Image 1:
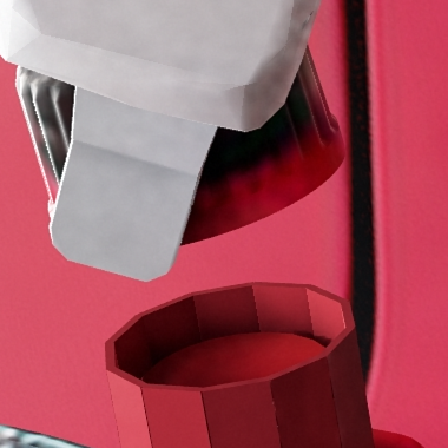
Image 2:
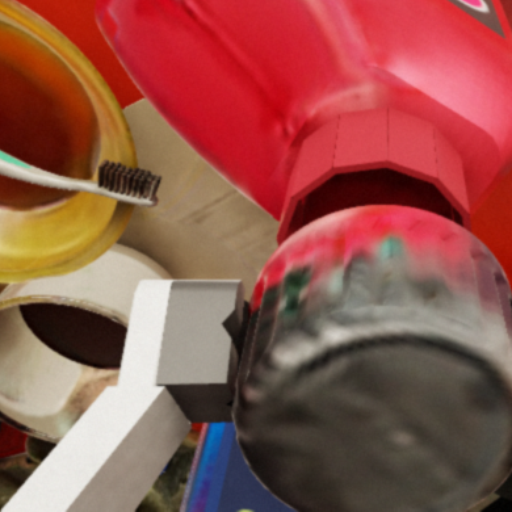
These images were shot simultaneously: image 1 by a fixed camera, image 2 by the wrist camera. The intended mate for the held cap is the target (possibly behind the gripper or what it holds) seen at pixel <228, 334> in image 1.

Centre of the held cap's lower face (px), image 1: (200, 189)
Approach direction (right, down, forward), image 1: [0.16, 0.92, 0.34]
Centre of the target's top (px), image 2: (376, 247)
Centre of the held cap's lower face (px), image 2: (382, 324)
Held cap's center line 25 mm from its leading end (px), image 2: (384, 427)
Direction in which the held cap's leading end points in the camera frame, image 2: [-0.04, -0.48, 0.88]
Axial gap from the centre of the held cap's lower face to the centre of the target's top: 2.3 cm
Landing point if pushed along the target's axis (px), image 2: (384, 245)
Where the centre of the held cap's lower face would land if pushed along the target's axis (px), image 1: (225, 330)
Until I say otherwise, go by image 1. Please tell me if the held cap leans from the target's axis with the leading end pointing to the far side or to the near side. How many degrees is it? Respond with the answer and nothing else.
Near side, 2.3°
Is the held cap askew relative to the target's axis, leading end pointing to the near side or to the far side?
Near side
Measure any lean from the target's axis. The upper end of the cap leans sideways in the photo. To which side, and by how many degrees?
Left, 7.0°
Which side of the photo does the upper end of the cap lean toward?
The left.
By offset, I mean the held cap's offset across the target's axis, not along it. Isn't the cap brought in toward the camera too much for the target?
No
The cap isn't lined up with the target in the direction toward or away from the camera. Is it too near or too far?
Too far
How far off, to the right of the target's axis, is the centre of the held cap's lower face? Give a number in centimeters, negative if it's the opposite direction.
0.0
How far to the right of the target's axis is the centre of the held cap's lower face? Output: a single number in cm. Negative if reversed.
0.0
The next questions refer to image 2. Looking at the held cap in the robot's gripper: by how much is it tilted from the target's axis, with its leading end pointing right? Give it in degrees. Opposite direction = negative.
-0.9
